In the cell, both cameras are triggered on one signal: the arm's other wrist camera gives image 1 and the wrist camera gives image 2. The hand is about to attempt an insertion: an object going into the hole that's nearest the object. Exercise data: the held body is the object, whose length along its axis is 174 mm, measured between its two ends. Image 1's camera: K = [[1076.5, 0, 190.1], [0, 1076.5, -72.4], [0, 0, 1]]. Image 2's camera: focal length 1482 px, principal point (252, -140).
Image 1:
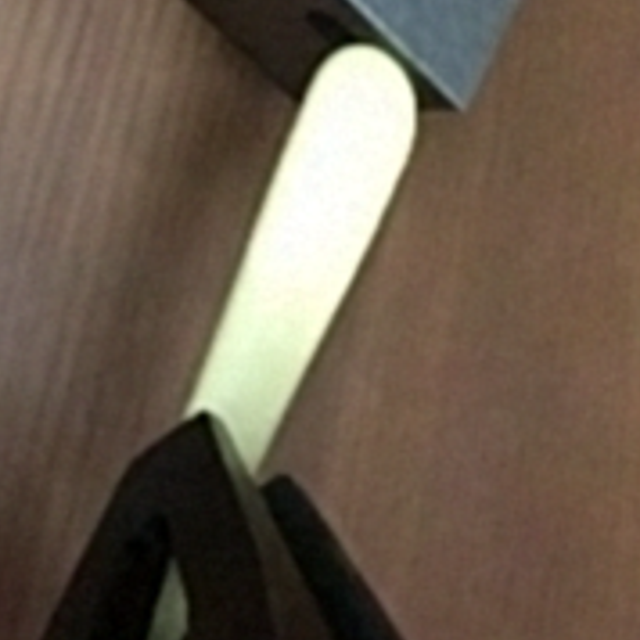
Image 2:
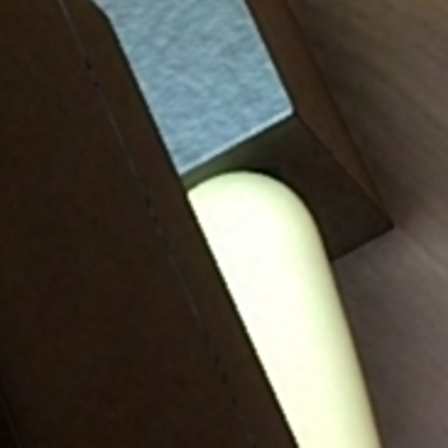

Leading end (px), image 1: (384, 60)
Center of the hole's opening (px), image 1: (352, 50)
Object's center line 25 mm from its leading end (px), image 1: (334, 178)
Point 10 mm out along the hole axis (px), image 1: (327, 95)
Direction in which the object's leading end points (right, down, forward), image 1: [0.43, -0.70, 0.57]
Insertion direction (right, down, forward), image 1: [0.51, -0.74, 0.43]
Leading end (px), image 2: (209, 186)
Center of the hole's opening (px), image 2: (205, 211)
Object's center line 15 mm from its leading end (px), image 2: (241, 282)
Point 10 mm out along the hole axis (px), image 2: (231, 277)
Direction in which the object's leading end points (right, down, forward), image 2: [-0.28, -0.62, 0.73]
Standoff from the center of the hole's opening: 0 mm
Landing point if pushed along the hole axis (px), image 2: (209, 185)
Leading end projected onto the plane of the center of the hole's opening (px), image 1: (385, 60)
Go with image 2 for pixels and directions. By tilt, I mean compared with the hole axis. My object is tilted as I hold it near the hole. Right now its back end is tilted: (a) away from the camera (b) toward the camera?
b
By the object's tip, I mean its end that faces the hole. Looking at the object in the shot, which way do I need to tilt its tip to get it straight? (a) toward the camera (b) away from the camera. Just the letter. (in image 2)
a
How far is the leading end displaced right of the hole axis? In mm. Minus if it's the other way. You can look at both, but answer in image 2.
2
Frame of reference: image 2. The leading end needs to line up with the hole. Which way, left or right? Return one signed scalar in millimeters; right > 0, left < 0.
-2
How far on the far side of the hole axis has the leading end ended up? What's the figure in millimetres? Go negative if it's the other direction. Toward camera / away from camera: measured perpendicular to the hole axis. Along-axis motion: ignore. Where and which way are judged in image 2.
-6
